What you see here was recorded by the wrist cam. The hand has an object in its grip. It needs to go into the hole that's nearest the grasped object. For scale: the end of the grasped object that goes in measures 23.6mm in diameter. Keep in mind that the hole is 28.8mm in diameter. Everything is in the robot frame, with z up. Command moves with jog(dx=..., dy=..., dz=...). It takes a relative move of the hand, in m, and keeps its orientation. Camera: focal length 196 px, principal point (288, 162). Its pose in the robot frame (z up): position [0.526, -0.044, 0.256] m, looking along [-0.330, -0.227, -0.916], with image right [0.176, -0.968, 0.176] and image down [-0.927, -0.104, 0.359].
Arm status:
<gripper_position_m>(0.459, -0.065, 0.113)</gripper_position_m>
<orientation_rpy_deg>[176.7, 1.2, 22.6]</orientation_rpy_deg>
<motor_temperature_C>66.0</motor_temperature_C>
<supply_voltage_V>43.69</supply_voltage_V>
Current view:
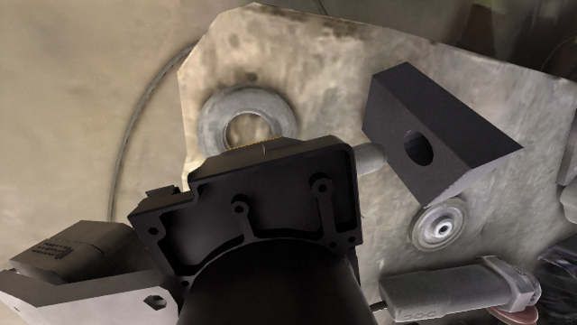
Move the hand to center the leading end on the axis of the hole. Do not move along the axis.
jog(dx=-0.002, dy=-0.001, dz=0.010)
